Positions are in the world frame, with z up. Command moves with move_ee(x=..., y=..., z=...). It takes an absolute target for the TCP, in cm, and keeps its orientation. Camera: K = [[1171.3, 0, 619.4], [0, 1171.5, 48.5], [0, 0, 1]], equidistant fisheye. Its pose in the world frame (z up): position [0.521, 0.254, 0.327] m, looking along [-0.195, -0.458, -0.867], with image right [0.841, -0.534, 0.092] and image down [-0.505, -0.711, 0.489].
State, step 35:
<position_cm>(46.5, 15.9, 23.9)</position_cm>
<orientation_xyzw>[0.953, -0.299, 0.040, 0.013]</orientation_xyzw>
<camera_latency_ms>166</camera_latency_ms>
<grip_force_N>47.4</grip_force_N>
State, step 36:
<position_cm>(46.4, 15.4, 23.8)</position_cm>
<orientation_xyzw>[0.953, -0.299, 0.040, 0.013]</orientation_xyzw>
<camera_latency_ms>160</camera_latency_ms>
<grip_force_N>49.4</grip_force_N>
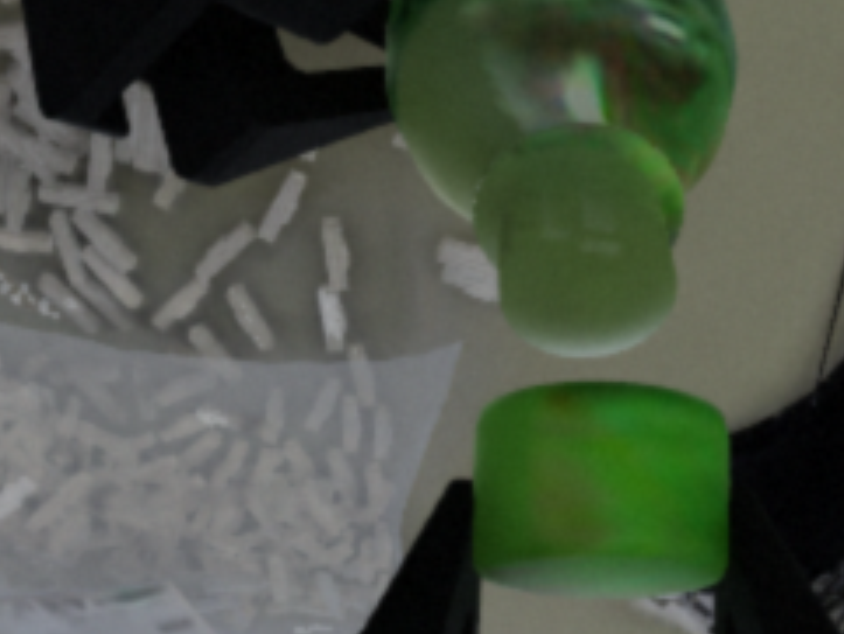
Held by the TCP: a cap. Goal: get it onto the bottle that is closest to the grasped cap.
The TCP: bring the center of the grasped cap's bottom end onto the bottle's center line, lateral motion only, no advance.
move_ee(x=46.4, y=15.4, z=23.8)
